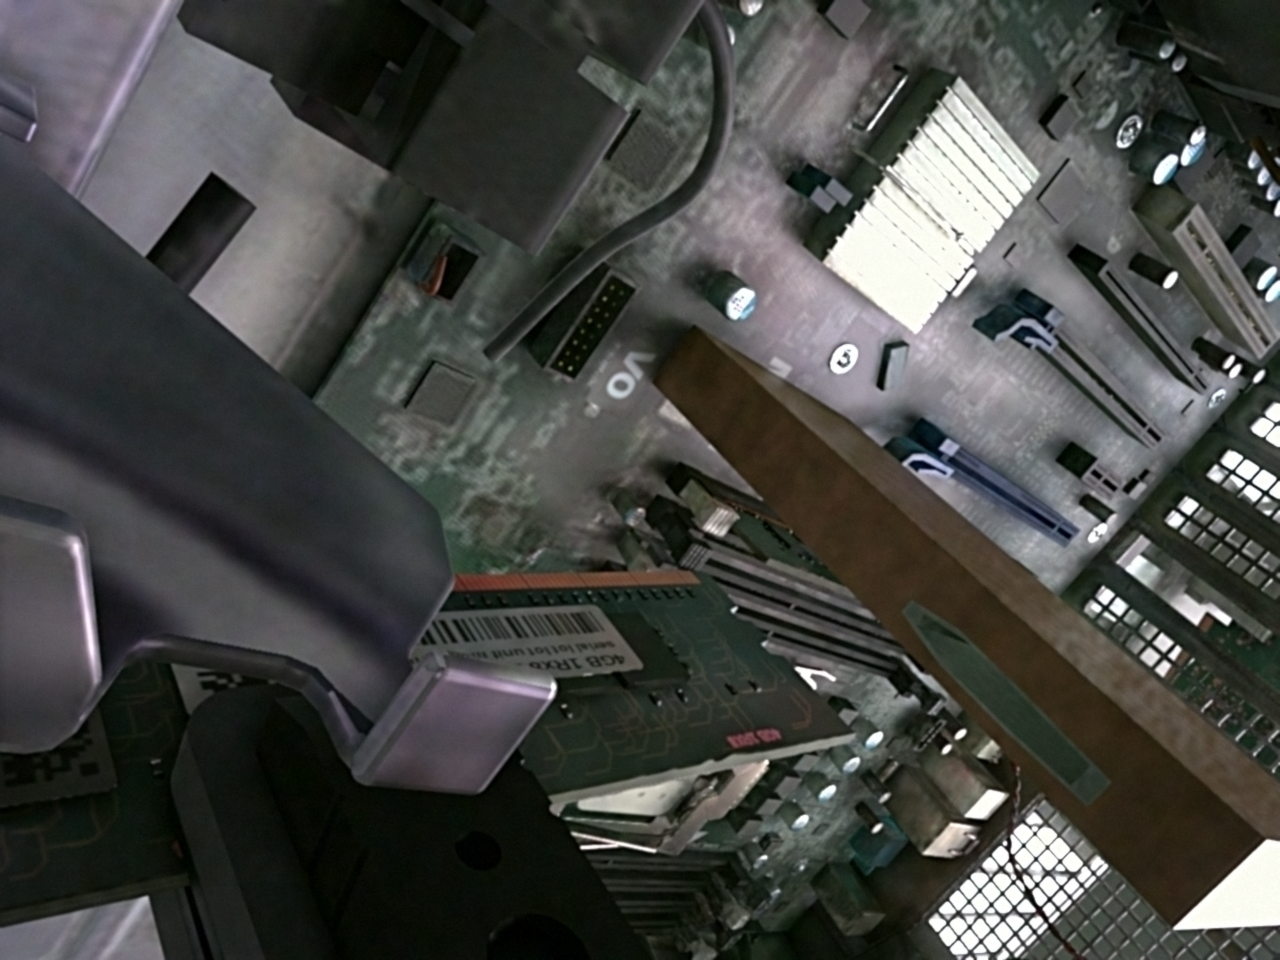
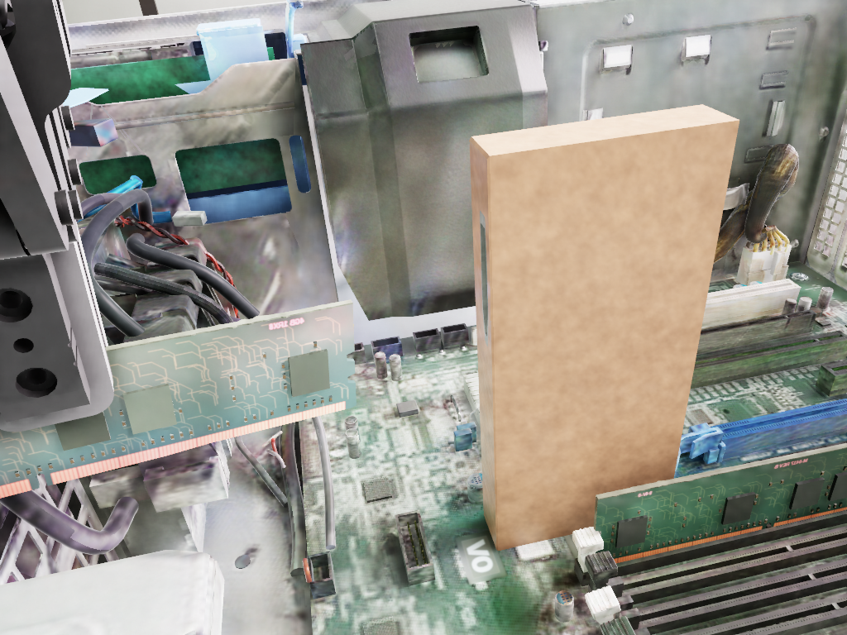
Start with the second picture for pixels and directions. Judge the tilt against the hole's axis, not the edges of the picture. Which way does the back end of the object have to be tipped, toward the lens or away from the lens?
Away from the lens
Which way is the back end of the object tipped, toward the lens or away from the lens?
Toward the lens
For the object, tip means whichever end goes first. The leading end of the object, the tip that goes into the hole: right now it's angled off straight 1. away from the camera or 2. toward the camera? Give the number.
1
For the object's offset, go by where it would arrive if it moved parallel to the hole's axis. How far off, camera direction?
2 mm too close to the camera.
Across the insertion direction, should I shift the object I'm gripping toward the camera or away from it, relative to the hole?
I should shift it away from the camera.
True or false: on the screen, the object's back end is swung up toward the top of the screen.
False
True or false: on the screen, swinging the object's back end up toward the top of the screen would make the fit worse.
False
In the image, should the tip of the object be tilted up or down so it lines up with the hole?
down
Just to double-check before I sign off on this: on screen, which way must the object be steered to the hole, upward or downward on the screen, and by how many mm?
Upward, 12 mm
